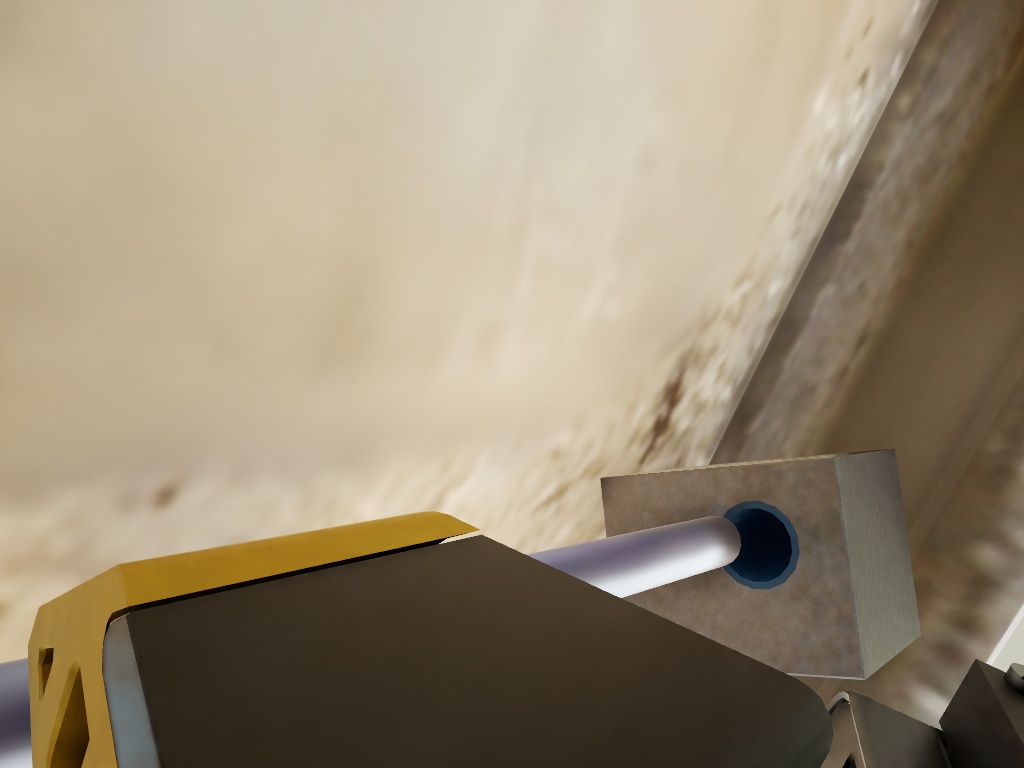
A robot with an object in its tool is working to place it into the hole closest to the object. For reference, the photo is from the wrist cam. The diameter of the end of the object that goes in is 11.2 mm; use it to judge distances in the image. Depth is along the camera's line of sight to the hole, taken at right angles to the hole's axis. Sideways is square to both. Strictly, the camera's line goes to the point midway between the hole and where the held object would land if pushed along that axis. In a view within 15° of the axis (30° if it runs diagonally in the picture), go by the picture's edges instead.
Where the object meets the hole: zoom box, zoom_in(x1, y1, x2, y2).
zoom_in(640, 450, 870, 680)
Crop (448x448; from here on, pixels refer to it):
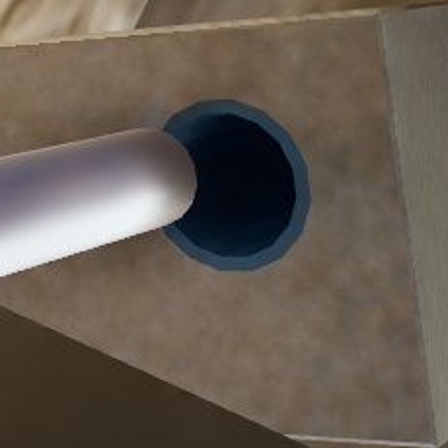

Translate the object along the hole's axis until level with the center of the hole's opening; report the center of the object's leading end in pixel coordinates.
[163, 173]

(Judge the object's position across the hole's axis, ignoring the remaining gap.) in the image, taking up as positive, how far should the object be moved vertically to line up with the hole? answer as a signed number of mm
-3.3 mm

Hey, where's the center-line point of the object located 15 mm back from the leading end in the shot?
[90, 192]

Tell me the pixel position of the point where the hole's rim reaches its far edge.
[163, 203]

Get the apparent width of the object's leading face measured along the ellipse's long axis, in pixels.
100

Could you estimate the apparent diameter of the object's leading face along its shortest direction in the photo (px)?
87

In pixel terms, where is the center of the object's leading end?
[151, 176]

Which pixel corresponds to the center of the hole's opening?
[225, 185]

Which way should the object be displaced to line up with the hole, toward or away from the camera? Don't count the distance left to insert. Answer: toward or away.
toward

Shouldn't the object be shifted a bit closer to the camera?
Yes

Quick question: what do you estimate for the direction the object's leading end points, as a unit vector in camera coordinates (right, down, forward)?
[0.63, 0.02, 0.78]

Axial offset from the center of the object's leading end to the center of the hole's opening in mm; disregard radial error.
3.2 mm

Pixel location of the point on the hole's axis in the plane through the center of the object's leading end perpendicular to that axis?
[214, 188]

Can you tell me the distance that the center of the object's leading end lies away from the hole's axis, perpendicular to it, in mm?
7.8
